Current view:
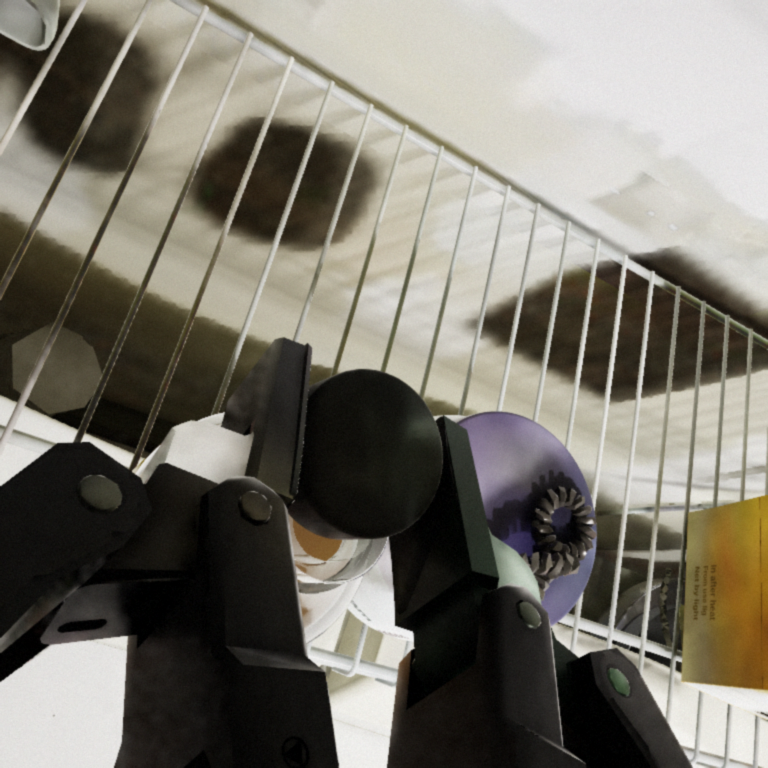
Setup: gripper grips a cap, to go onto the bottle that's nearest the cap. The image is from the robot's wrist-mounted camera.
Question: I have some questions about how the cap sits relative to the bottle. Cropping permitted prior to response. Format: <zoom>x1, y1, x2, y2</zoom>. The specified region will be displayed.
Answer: <zoom>50, 210, 510, 670</zoom>
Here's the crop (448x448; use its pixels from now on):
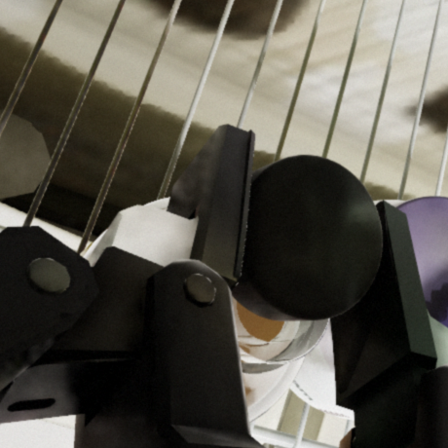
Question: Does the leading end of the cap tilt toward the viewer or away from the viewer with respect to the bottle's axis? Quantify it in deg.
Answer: Toward, 3°
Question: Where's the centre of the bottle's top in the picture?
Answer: (281, 302)
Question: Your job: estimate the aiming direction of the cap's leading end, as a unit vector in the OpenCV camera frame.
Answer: [-0.50, 0.19, 0.85]
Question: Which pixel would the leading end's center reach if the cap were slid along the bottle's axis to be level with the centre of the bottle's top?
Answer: (266, 247)
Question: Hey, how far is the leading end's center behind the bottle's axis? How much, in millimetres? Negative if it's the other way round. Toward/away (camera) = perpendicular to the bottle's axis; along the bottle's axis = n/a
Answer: -1
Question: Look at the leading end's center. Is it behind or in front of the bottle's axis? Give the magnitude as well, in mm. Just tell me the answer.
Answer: In front, 1 mm
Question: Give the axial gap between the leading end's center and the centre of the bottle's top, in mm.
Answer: 10 mm
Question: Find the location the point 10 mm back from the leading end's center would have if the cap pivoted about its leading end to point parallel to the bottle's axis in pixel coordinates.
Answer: (307, 235)
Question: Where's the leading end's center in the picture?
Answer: (285, 241)
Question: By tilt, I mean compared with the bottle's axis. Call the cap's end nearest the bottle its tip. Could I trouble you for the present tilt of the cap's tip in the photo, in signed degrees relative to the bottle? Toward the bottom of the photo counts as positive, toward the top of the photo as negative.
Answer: -2°
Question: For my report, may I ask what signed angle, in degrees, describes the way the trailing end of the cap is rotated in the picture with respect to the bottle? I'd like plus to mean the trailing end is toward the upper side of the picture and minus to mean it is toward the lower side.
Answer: -2°
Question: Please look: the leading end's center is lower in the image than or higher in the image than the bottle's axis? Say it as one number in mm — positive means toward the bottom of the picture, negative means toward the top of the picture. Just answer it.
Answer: -12
